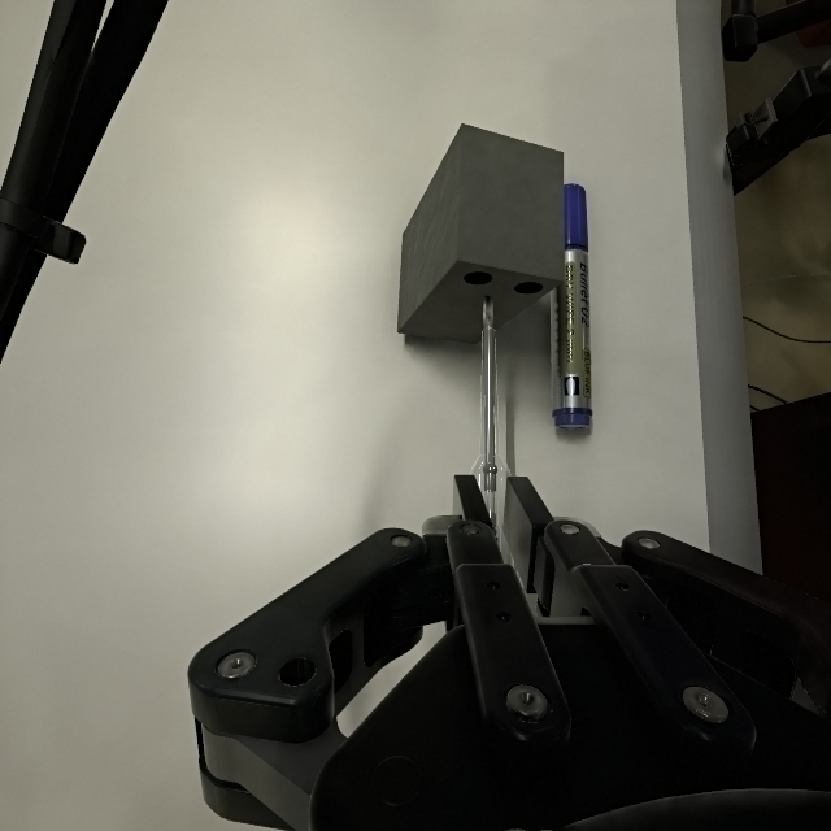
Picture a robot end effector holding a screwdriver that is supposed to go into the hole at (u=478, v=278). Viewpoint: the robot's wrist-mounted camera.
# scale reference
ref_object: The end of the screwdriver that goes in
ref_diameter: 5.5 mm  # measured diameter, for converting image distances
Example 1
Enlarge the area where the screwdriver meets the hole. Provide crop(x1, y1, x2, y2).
crop(440, 250, 570, 380)
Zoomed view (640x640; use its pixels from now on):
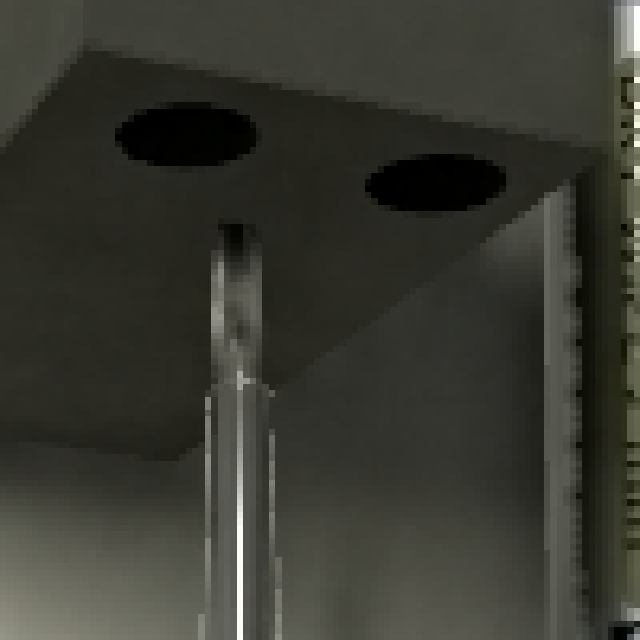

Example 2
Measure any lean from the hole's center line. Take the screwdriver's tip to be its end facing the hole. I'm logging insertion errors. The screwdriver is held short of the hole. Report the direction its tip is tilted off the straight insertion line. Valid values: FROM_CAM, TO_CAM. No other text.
FROM_CAM

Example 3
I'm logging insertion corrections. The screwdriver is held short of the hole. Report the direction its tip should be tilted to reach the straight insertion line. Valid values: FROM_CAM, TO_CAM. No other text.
TO_CAM

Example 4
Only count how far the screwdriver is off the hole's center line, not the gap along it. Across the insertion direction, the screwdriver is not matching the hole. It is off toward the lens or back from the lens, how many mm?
Back from the lens, 7 mm.

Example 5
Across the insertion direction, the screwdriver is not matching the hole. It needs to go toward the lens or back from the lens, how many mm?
Toward the lens, 7 mm.

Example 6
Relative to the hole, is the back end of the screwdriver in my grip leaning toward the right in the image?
Yes

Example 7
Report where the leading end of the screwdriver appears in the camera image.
(237, 224)

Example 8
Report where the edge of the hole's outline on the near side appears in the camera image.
(187, 103)

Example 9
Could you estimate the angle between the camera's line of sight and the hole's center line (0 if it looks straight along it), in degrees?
64 degrees

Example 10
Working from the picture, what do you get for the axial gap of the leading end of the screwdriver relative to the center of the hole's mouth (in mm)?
4 mm

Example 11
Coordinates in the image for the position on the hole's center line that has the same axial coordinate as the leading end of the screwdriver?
(185, 188)

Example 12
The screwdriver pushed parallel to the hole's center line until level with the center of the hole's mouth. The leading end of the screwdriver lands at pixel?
(238, 175)
